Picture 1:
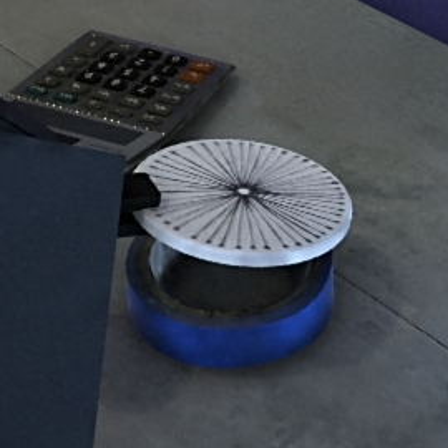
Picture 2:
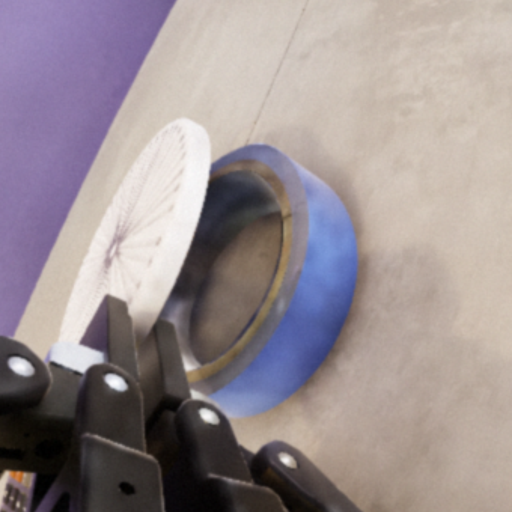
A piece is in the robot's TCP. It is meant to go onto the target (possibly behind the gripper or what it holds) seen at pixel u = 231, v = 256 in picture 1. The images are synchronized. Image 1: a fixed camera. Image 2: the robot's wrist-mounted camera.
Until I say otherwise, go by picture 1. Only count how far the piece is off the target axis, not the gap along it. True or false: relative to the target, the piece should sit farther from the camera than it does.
False
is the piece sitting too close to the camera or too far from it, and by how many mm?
too far from the camera, 15.0 mm
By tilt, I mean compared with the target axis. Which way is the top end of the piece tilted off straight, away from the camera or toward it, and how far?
Away from the camera, 7.5 degrees
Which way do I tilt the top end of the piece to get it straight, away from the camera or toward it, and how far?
Toward the camera, 7.5 degrees
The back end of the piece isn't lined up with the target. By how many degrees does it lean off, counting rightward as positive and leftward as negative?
+6.9°
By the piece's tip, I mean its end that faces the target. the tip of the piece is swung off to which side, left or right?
left
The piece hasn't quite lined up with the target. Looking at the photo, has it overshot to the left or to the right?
It has overshot to the right.
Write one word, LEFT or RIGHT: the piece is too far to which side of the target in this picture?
RIGHT
